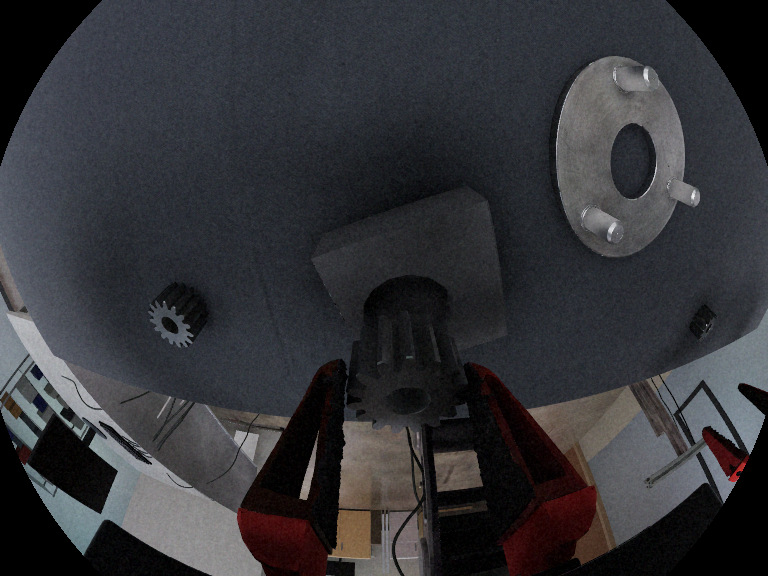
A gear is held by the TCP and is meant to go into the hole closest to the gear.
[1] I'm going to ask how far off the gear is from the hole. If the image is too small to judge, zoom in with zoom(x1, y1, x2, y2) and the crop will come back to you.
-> zoom(280, 200, 520, 440)
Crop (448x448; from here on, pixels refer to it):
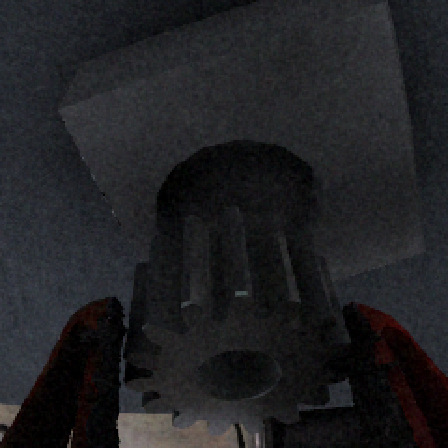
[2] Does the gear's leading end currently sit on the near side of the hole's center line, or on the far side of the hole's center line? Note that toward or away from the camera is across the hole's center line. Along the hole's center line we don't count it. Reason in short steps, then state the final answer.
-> Leading end at (231, 286), hole at (240, 214)
Gap along the axis ≈ 30.5 mm
Pushed straight in, it lands at (223, 204)
Its miss has a component of 12.1 px to the near side
Scale that way ≈ 2.98 px/mm
Offset = 12.1 / 2.98 = 4.1 mm
Answer: Near side
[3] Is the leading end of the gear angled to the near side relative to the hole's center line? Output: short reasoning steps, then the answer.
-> Leading end at (231, 286)
20 mm back along its center line: (236, 356)
If it were straight, that would be at (237, 360)
The difference has a component of 3.9 px to the near side
At about 3.06 px/mm, that's 3.9 / 3.06 = 1.3 mm
Its back end leans asin(1.3 / 20) = 4° that way, so its leading end points to the far side
Answer: No
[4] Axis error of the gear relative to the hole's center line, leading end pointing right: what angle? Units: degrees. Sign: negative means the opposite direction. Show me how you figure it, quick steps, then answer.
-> Leading end at (231, 286)
20 mm back along its center line: (236, 356)
If it were straight, that would be at (237, 360)
The difference has a component of 0.1 px right
At about 5.27 px/mm, that's 0.1 / 5.27 = 0.0 mm
Its back end leans asin(0.0 / 20) = 0° that way
Answer: 0
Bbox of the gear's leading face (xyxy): [134, 205, 325, 349]
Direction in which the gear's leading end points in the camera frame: [0.00, -0.47, 0.88]
